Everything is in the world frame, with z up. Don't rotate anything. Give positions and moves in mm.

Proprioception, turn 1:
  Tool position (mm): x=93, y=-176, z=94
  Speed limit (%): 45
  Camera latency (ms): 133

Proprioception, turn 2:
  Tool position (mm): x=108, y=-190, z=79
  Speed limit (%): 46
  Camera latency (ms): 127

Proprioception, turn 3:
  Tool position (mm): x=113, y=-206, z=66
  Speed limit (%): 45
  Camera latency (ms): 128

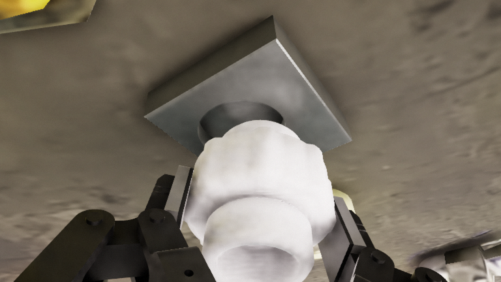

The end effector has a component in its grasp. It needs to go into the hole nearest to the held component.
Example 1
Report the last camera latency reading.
128 ms
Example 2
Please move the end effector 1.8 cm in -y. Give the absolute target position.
x=113, y=-224, z=66
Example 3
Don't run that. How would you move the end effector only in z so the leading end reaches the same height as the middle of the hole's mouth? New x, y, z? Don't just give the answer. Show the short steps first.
Now at x=113, y=-206, z=66
Move by x=0, y=0, z=-8
x: 113 + 0 = 113
y: -206 + 0 = -206
z: 66 - 8 = 58
Answer: x=113, y=-206, z=58
